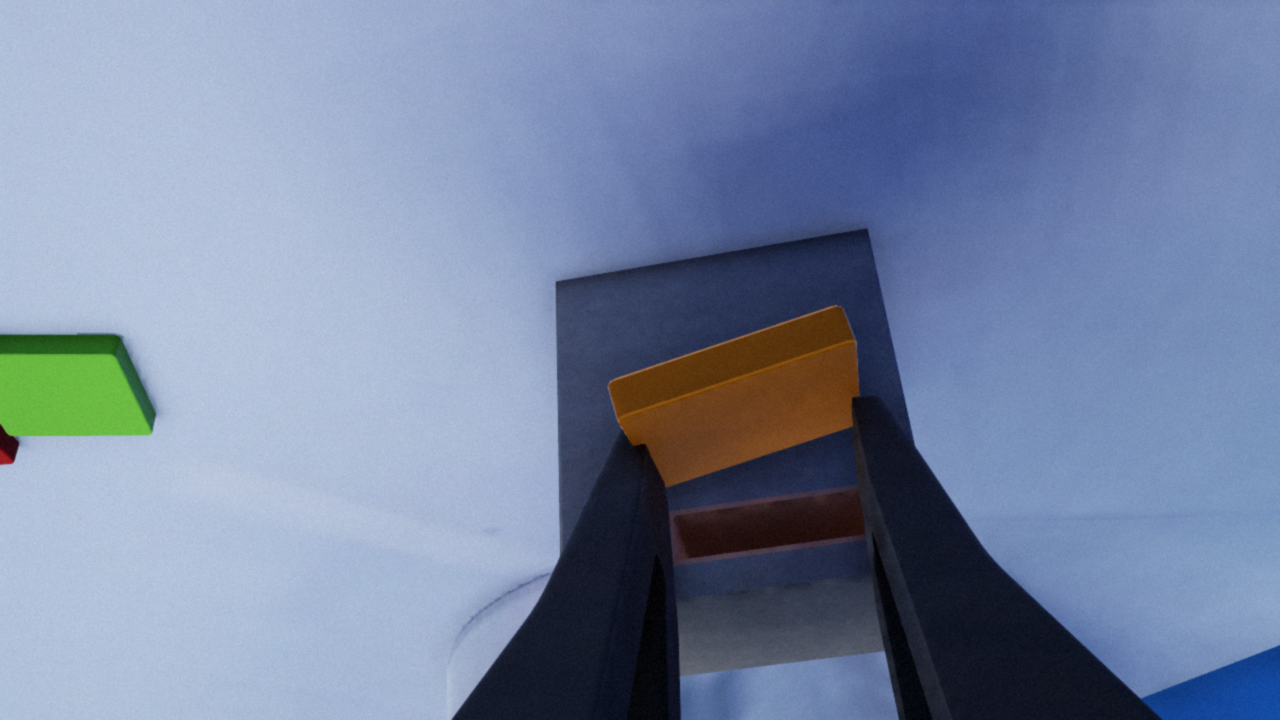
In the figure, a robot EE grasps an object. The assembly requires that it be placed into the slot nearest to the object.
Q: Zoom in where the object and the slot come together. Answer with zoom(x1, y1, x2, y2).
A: zoom(540, 130, 1020, 610)
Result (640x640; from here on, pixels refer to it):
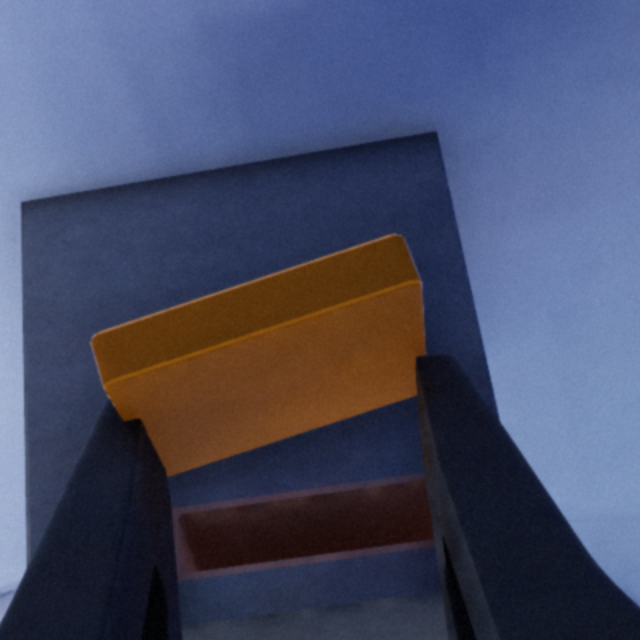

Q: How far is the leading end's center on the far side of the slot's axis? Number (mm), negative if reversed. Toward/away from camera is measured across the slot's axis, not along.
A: 0

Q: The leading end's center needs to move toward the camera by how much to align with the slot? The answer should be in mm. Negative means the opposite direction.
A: 0

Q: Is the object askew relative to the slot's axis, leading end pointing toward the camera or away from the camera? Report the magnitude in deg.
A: Away, 12°

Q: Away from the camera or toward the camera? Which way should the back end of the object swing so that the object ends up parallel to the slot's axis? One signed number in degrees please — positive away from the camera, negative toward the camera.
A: 12

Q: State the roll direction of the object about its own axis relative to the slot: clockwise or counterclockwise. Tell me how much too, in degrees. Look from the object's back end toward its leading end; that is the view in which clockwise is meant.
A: Counterclockwise, 10°

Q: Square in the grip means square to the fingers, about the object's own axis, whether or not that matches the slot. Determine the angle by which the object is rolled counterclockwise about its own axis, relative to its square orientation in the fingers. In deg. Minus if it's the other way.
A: 12
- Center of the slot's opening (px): x=312, y=525
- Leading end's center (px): x=285, y=414
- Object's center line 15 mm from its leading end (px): x=267, y=357
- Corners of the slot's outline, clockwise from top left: x=177, y=514, x=442, y=477, x=453, y=536, x=182, y=573
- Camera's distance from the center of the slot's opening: 16.9 cm
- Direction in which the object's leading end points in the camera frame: [0.19, 0.38, 0.91]
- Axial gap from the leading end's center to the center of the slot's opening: 24 mm
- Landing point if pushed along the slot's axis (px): x=313, y=528
